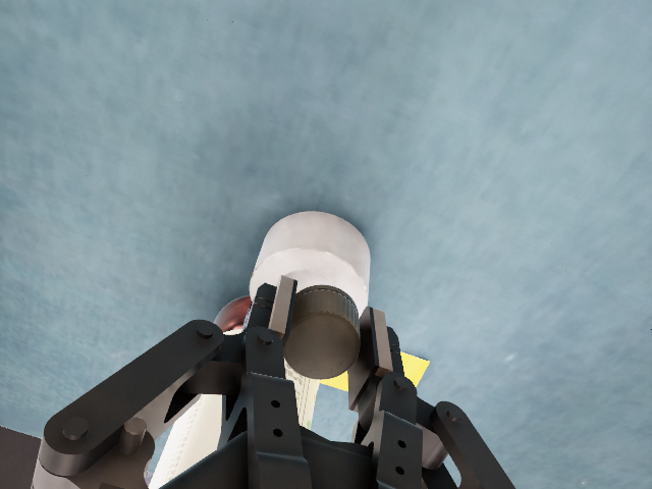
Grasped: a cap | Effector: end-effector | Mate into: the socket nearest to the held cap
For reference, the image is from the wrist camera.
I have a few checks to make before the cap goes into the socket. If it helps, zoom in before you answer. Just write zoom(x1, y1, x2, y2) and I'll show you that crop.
zoom(200, 170, 480, 450)
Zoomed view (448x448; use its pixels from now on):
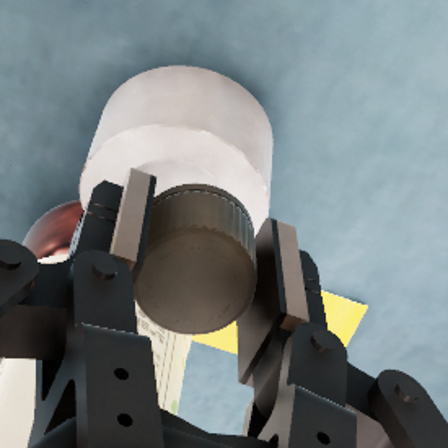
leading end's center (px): (195,237)
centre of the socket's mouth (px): (173,203)
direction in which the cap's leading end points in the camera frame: [0.01, -0.42, 0.91]
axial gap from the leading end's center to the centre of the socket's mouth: 31.1 mm
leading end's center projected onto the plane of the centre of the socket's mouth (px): (207,160)

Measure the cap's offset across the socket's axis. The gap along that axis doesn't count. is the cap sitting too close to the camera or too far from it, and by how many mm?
too close to the camera, 17.8 mm

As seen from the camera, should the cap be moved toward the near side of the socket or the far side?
far

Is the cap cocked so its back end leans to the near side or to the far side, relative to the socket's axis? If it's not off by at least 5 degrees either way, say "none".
near side

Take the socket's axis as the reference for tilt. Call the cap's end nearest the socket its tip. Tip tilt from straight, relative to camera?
11° away from the camera.
